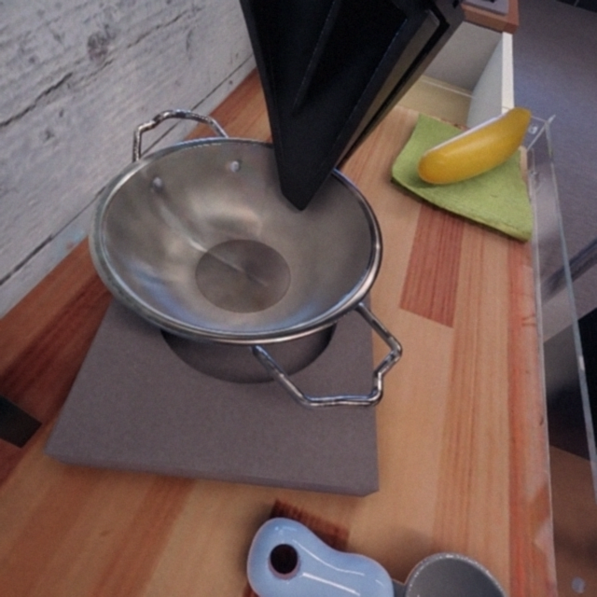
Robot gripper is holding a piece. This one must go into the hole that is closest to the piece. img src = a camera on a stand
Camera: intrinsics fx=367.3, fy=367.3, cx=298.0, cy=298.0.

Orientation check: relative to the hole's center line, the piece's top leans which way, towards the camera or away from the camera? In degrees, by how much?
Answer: Away, 1°
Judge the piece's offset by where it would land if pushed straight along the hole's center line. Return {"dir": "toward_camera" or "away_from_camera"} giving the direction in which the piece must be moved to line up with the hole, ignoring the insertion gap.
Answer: {"dir": "toward_camera"}
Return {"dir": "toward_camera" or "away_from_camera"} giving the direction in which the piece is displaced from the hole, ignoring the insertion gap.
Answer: {"dir": "away_from_camera"}
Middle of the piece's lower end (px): (243, 274)
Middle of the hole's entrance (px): (250, 297)
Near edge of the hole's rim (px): (245, 383)
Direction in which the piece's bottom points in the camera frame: [-0.15, 0.58, 0.80]
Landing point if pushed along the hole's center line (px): (242, 295)
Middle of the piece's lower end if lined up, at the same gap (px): (252, 277)
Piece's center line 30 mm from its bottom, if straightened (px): (246, 220)
